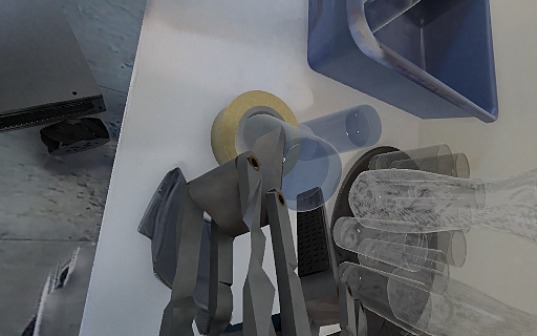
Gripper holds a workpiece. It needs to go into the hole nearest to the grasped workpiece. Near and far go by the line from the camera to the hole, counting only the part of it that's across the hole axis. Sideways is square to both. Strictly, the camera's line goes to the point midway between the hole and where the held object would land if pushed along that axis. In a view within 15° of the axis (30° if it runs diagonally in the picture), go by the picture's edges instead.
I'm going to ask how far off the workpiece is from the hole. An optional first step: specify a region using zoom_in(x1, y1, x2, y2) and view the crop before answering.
zoom_in(200, 30, 400, 230)
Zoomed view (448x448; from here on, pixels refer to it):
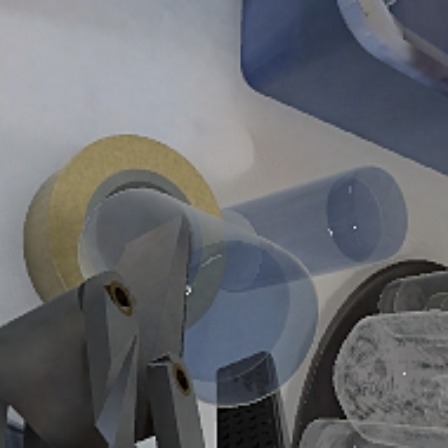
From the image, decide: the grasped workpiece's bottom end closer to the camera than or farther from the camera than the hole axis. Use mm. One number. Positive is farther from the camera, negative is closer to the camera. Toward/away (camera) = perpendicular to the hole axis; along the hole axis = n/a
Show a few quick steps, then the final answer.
Leading end at (138, 250), hole at (147, 237)
Gap along the axis ≈ 17.7 mm
Pushed straight in, it lands at (121, 255)
Its miss has a component of 30.2 px closer to the camera
Scale that way ≈ 1.52 px/mm
Offset = 30.2 / 1.52 = 19.9 mm
Final answer: -19.9
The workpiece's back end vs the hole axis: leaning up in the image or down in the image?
down
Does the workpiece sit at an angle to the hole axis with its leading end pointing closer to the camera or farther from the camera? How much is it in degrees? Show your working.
Leading end at (138, 250)
50 mm back along its center line: (169, 273)
If it were straight, that would be at (196, 230)
The difference has a component of 32.6 px closer to the camera
At about 1.87 px/mm, that's 32.6 / 1.87 = 17.4 mm
Its back end leans asin(17.4 / 50) = 20° that way, so its leading end points farther from the camera
Final answer: 20° farther
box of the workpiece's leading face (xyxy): [78, 188, 194, 307]
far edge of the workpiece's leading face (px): (194, 236)
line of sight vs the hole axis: 34°
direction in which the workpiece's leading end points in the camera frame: [-0.29, -0.31, 0.91]
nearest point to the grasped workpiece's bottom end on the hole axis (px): (164, 230)
